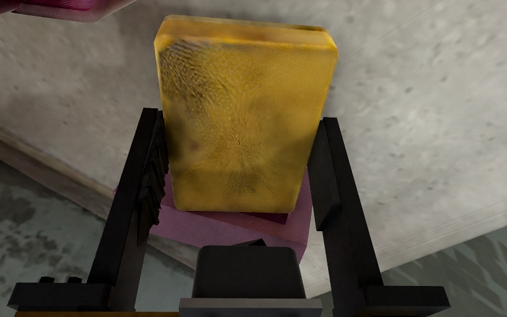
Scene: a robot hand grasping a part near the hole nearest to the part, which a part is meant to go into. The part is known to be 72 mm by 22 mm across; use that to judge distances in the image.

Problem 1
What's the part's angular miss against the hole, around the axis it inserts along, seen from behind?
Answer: 16 degrees counterclockwise
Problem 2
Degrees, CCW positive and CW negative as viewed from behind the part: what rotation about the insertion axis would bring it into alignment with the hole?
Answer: -16°
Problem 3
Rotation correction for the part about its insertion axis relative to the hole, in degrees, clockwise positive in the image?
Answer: +16
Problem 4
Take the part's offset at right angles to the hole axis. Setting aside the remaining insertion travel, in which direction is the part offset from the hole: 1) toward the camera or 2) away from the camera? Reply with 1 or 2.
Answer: 1
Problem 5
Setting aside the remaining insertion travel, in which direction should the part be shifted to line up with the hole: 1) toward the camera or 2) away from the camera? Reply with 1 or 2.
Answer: 2
